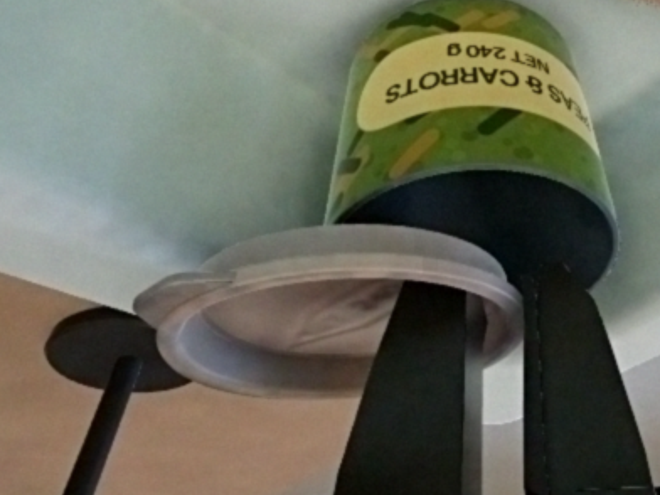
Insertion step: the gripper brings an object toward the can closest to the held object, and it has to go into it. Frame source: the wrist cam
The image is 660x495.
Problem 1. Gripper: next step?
Tilt the object's rear end 7.8 deg toward the camera, pivoting on its leading end. Move the object 23.0 mm right and 2.7 mm away from the camera. Then push it straight in.
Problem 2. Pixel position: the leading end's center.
(357, 295)
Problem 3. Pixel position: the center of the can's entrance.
(474, 263)
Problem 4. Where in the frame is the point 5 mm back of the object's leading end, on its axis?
(355, 322)
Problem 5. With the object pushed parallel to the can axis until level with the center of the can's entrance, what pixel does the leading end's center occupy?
(361, 259)
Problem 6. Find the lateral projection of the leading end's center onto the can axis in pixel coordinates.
(475, 298)
